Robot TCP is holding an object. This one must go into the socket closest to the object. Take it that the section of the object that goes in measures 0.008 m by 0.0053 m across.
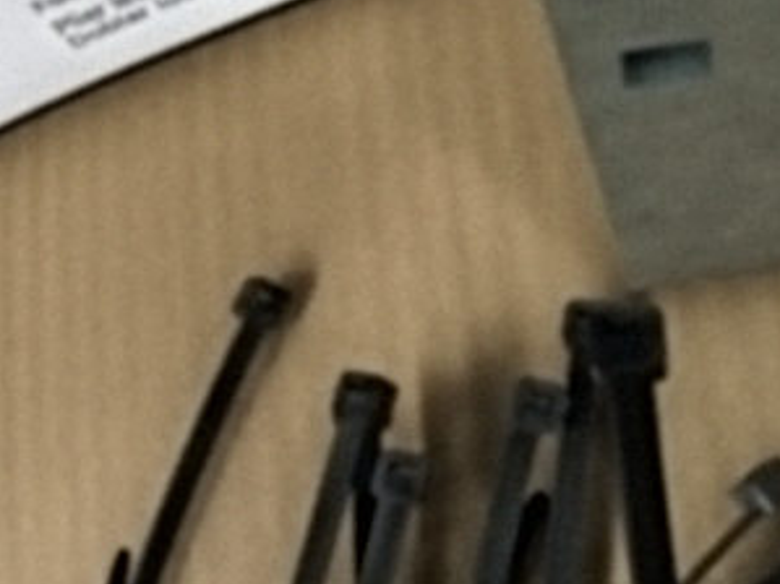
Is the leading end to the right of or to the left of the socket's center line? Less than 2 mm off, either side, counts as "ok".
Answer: left
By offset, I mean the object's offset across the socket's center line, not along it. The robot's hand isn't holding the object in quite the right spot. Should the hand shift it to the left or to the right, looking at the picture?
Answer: It should shift it to the right.
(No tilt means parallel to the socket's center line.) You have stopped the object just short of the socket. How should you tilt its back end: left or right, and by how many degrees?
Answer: Left, 8°
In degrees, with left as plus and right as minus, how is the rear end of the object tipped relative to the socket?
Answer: -8°
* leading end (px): (621, 311)
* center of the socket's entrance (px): (666, 64)
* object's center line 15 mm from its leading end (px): (658, 445)
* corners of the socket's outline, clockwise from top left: (614, 52), (711, 38), (716, 76), (623, 89)
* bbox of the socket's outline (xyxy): [614, 38, 716, 89]
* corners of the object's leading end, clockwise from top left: (582, 310), (654, 290), (658, 313), (589, 331)
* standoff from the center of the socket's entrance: 29.6 mm
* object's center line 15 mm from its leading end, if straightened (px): (636, 450)
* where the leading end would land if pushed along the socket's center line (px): (597, 72)
